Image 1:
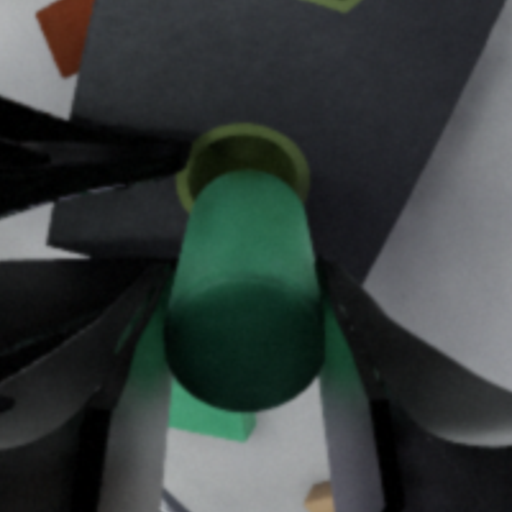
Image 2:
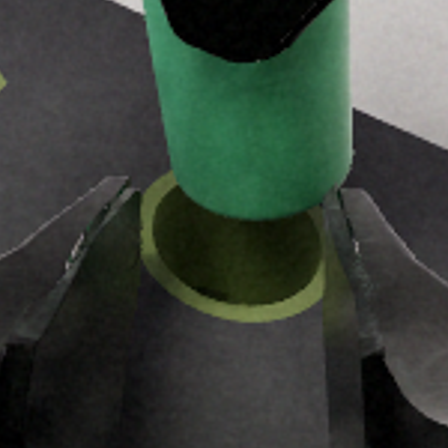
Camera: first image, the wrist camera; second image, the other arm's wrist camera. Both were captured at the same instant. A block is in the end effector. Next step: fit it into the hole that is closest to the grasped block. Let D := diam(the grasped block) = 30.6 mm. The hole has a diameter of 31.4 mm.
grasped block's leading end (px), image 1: [247, 224]
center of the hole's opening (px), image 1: [242, 183]
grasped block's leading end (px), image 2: [262, 160]
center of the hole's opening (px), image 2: [238, 236]
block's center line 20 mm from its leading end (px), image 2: [253, 67]
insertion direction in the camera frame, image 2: [-0.23, 0.75, 0.62]
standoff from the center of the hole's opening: 19 mm
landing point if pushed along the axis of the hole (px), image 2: [240, 230]
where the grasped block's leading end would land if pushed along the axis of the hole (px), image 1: [248, 184]

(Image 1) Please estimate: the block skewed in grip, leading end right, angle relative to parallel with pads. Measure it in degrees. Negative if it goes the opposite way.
0

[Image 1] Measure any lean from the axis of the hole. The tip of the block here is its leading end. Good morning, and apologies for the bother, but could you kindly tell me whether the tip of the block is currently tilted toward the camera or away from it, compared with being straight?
Away

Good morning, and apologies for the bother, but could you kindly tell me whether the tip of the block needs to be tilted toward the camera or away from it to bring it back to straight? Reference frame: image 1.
Toward

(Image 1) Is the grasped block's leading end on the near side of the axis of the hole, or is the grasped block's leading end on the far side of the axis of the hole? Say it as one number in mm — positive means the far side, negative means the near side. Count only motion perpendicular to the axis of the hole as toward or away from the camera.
0

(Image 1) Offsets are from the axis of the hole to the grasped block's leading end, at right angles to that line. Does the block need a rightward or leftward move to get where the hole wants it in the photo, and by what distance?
Leftward, 2 mm

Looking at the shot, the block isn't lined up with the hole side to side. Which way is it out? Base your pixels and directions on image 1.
Right

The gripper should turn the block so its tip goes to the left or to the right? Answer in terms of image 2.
So the tip goes to the left.

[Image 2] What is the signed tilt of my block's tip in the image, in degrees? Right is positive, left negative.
16°
